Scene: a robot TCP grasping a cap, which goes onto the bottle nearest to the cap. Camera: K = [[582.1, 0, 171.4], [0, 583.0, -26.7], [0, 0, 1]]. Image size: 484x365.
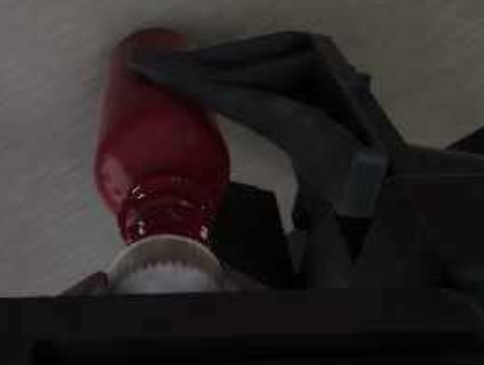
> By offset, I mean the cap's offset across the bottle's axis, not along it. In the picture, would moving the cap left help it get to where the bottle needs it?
No

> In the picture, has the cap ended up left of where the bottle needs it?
Yes

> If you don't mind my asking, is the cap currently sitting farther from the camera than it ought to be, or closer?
closer
